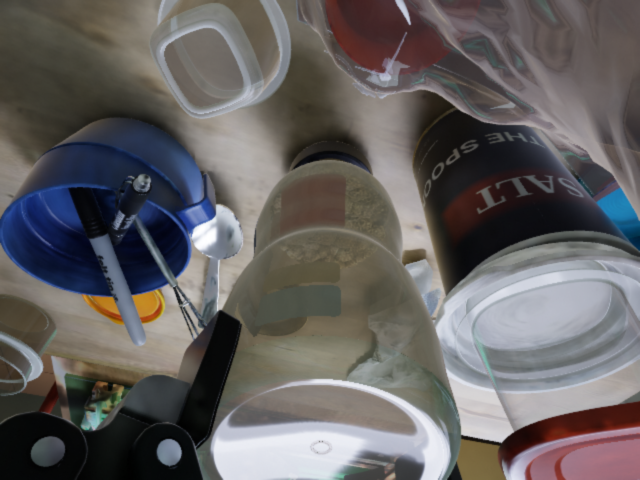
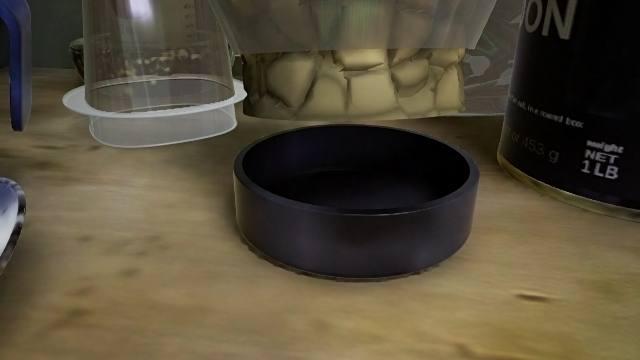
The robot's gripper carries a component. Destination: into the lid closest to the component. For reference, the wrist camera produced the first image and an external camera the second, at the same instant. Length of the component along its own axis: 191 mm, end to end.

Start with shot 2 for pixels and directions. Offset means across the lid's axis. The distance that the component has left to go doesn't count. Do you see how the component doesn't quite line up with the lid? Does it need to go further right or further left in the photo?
It needs to go further right.
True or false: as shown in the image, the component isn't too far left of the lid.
False
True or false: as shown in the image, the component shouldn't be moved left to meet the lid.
True
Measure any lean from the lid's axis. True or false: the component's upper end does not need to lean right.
false
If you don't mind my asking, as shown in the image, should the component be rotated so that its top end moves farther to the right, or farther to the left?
Its top end should move 2° farther to the right.
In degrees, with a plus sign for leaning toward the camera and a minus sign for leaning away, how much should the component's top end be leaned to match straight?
+10°
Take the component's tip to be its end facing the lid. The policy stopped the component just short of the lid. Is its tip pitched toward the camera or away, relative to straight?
Its tip is pitched toward the camera.
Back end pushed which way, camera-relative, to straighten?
Toward the camera.
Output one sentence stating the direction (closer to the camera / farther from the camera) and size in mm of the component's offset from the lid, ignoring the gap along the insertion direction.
The component is 3 mm farther from the camera.
